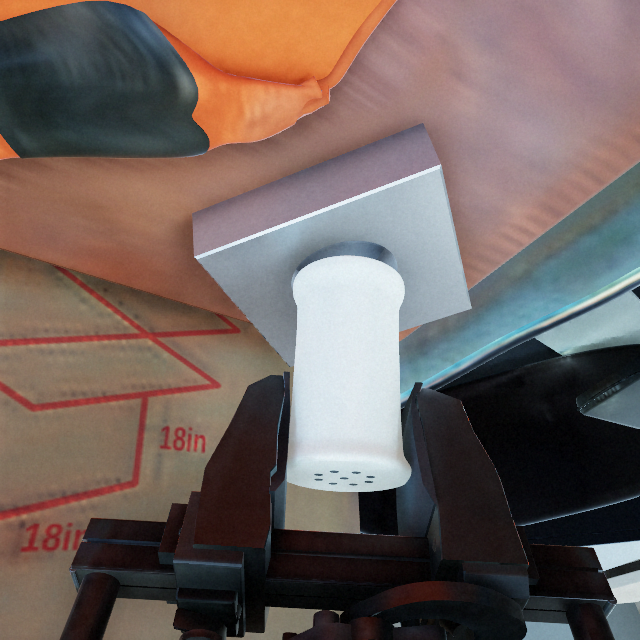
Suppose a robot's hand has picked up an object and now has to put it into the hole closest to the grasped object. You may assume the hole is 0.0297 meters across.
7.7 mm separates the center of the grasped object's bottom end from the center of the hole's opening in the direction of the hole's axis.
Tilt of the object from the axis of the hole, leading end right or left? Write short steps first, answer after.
Leading end at [348, 286]
30 mm back along its center line: [346, 394]
If it were straight, that would be at [373, 387]
The difference has a component of 28.1 px left
At about 4.32 px/mm, that's 28.1 / 4.32 = 6.5 mm
Its back end leans asin(6.5 / 30) = 13° that way, so its leading end points right
Answer: right
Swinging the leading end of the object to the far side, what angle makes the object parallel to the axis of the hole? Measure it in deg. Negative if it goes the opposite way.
+4
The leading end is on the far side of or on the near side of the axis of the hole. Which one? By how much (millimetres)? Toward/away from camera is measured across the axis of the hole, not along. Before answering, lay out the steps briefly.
Leading end at [348, 286], hole at [344, 278]
Gap along the axis ≈ 7.7 mm
Pushed straight in, it lands at [343, 263]
Its miss has a component of 14.4 px to the near side
Scale that way ≈ 2.31 px/mm
Offset = 14.4 / 2.31 = 6.2 mm
Answer: near side, 6.2 mm
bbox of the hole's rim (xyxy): [291, 240, 397, 310]
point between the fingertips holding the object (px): [342, 410]
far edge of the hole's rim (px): [352, 308]
